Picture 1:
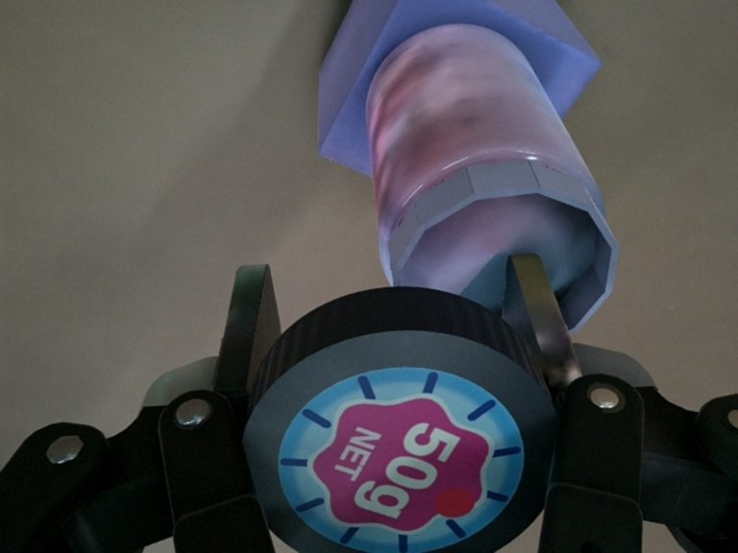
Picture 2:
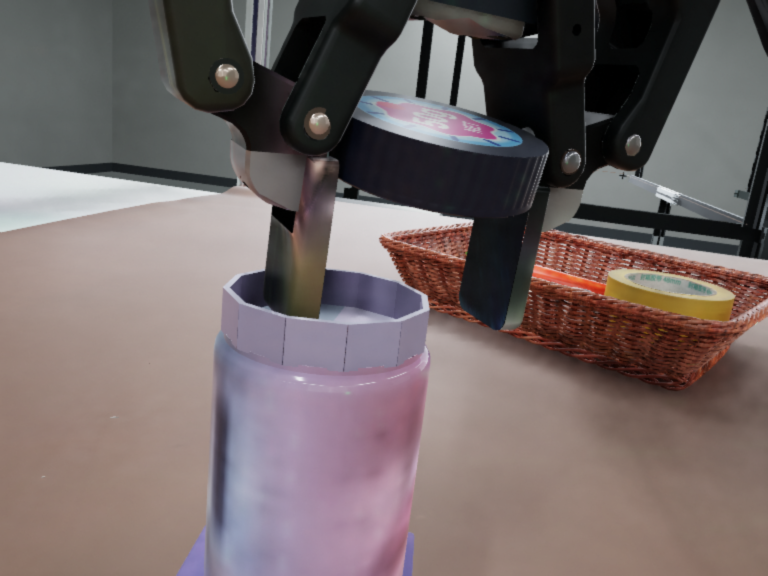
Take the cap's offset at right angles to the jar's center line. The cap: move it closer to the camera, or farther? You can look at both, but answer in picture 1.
Closer
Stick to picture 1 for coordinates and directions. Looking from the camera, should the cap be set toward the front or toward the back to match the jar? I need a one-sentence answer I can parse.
It should be set toward the front.
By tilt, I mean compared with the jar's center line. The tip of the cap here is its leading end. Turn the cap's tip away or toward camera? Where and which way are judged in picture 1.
toward
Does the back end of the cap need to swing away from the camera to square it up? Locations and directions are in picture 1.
Yes
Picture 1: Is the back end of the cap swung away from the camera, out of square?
No
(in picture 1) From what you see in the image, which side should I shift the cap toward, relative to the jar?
The right
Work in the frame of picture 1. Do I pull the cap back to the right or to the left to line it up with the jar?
right
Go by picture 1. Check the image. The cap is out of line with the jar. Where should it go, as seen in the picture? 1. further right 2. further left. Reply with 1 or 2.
1
